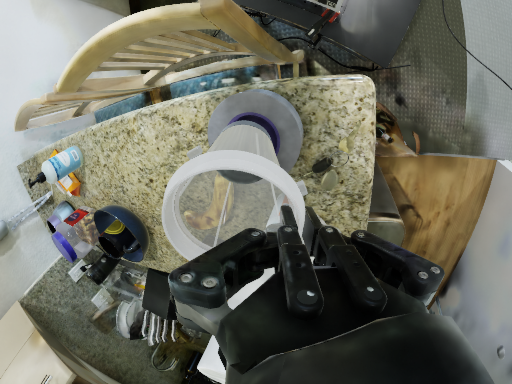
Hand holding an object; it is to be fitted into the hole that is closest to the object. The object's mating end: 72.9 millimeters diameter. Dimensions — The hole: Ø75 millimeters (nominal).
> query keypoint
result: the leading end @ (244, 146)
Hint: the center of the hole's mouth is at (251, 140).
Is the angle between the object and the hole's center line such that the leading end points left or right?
Left

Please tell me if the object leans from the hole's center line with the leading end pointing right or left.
Left

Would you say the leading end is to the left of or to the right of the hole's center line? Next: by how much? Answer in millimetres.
2.1 mm right

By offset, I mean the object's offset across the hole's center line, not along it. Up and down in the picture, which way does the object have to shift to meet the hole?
Down

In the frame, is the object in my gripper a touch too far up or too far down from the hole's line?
up

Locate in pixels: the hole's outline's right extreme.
(277, 143)

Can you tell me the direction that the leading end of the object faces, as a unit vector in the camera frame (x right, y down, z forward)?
[0.01, -0.53, 0.85]

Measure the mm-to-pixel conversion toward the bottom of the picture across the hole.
0.7

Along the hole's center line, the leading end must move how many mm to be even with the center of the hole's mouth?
Unclear from this far: probably 19 to 53 mm. A closer look would help.

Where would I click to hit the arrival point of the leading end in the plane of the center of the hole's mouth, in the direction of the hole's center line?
(252, 138)
